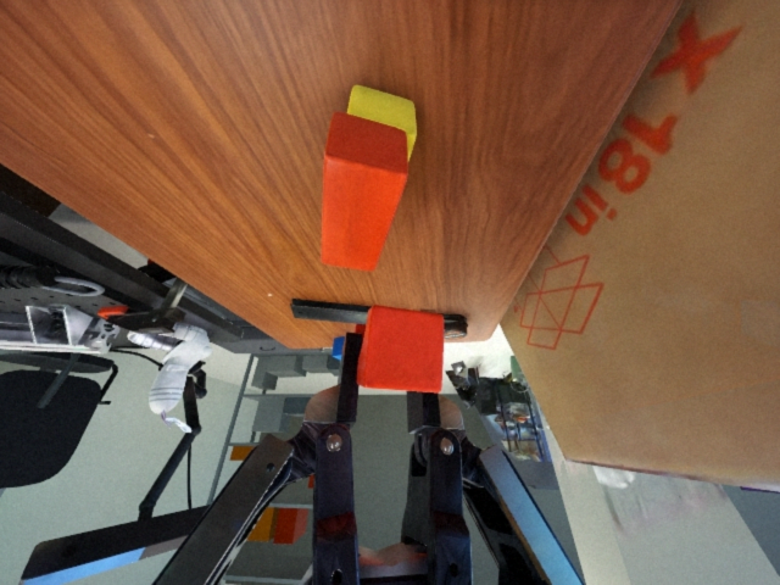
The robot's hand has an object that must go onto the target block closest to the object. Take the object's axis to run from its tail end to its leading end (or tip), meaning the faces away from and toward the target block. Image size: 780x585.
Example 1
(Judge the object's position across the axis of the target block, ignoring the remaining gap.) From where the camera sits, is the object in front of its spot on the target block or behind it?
behind
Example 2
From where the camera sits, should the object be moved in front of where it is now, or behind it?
in front
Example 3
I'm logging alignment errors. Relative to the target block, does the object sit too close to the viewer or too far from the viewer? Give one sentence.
It sits too far from the viewer.
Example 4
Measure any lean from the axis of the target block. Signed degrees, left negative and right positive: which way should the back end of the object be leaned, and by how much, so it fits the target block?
+3°
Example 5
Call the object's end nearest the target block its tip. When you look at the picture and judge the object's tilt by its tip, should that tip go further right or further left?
The tip should go further left.
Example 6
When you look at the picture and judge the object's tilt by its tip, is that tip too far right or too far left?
The tip is too far right.
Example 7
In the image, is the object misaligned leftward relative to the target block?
No
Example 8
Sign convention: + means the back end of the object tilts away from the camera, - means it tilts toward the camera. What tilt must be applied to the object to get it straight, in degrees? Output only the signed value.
-14
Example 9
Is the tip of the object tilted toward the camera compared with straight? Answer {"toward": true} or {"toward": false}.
{"toward": true}
